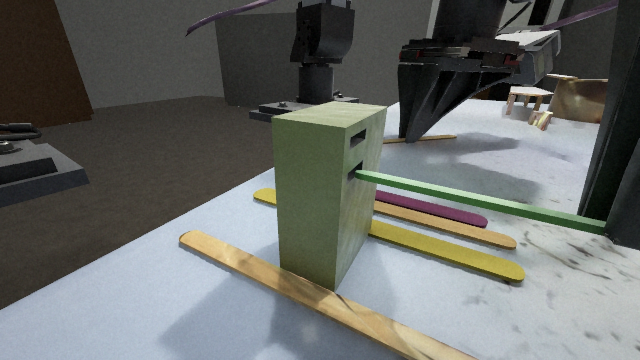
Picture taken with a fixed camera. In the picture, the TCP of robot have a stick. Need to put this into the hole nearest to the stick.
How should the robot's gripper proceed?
Twist the stick 16° anticlockwise, as seen from its back end. Then slide it straight in.
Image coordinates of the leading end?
(356, 172)
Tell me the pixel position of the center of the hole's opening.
(355, 171)
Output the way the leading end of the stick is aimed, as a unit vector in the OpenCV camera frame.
[-0.87, -0.22, 0.44]
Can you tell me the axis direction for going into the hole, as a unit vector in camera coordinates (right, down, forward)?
[-0.88, -0.22, 0.42]
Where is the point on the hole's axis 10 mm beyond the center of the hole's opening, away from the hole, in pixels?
(385, 178)
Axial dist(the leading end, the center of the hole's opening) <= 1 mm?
Yes
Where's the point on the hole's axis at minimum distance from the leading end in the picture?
(356, 171)
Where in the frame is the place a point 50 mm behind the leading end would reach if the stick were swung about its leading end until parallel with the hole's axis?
(550, 216)
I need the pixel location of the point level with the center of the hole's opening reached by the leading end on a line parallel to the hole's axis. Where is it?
(355, 172)
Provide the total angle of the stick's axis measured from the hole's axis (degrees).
2°
